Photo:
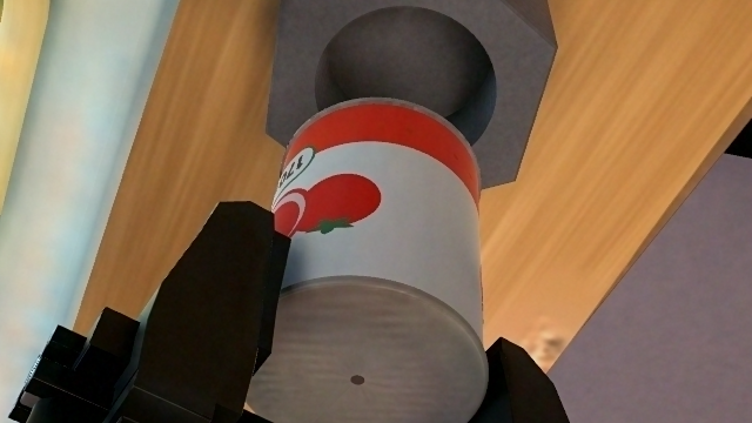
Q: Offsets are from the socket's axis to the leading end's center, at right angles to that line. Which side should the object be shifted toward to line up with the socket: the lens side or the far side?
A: the lens side

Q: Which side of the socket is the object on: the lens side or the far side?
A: the far side

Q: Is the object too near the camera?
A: No

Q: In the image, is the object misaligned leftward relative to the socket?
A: Yes

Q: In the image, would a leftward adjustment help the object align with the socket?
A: No

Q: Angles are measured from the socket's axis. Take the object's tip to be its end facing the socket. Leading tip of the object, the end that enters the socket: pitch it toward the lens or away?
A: Away

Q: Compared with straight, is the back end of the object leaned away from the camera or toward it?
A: Away from the camera
